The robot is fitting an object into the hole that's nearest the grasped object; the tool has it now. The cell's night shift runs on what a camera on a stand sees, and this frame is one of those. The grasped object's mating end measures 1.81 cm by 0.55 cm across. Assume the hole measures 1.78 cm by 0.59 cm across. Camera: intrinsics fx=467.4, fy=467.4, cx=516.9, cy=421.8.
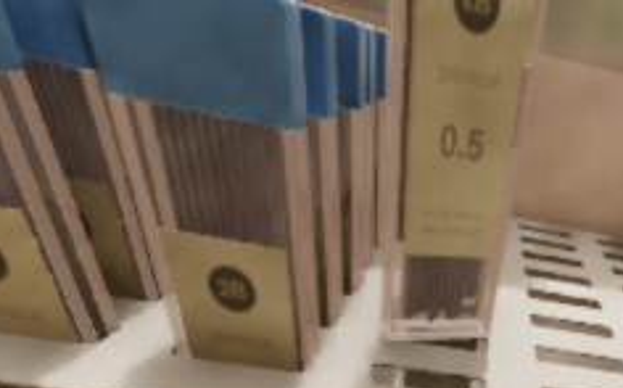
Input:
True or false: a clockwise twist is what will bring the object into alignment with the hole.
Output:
True

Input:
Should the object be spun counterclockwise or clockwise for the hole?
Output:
Clockwise

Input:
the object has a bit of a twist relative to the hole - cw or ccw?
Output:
ccw
